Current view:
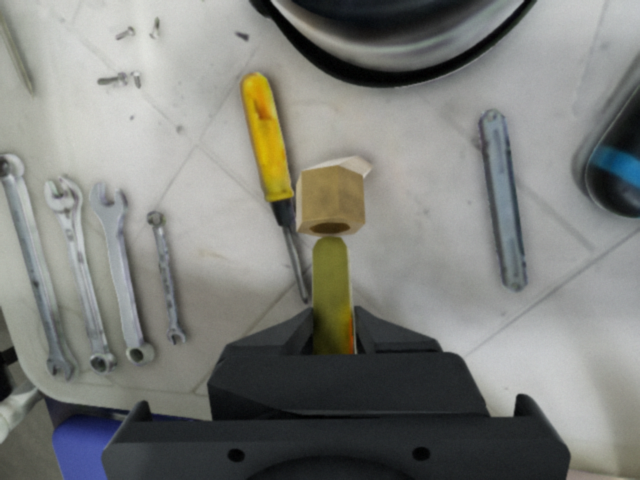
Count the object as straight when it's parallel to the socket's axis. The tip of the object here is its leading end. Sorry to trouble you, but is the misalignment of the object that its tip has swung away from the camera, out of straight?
Yes
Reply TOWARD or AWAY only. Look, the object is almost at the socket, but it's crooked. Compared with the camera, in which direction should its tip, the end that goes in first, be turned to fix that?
TOWARD
